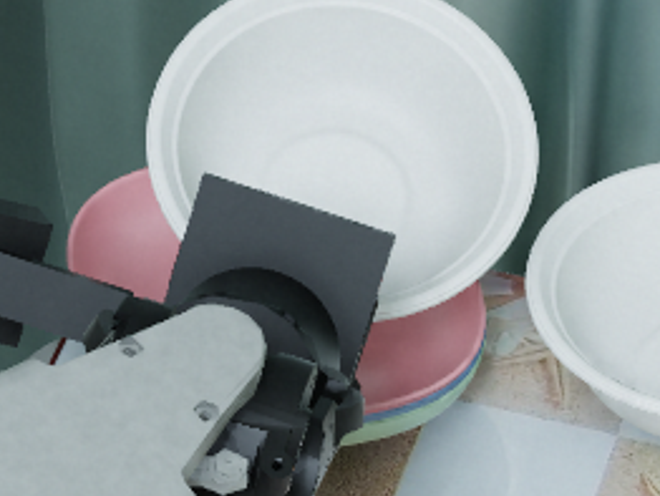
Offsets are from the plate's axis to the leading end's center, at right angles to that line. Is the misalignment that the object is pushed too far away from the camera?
Yes
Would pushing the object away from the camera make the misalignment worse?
Yes
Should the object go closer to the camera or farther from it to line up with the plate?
Closer
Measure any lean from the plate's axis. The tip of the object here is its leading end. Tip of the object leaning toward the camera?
No
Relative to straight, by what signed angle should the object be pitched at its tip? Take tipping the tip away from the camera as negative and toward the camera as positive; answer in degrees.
+21°
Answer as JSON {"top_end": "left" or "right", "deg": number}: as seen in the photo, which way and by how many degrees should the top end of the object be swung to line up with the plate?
{"top_end": "left", "deg": 4}
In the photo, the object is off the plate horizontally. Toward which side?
The right side
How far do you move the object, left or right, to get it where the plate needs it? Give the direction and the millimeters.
20.8 mm left
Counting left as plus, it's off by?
-20.8 mm
